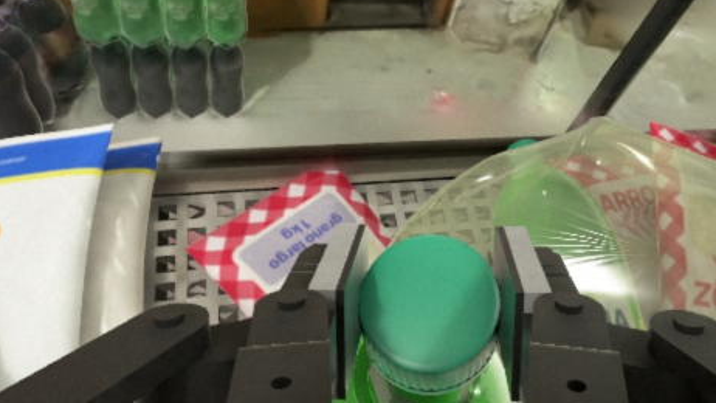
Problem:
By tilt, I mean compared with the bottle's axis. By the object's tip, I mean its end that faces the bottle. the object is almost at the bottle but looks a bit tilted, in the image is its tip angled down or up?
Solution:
its tip is angled up.

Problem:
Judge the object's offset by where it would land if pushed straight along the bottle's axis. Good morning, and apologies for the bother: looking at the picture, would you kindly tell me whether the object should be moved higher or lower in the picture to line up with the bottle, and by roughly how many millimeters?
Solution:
Lower, by 5.2 mm

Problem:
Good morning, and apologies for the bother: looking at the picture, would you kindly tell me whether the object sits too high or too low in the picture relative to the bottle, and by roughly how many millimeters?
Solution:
Too high, by 5.2 mm

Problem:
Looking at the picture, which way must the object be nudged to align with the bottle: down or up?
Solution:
Down

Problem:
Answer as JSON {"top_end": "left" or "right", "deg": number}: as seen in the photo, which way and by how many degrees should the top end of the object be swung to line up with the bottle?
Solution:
{"top_end": "right", "deg": 14}

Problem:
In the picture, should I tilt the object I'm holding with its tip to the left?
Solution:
Yes

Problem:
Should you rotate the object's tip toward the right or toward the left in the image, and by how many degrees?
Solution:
Toward the left, 14°

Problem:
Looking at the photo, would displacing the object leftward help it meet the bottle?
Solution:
No

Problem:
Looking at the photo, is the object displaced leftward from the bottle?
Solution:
Yes
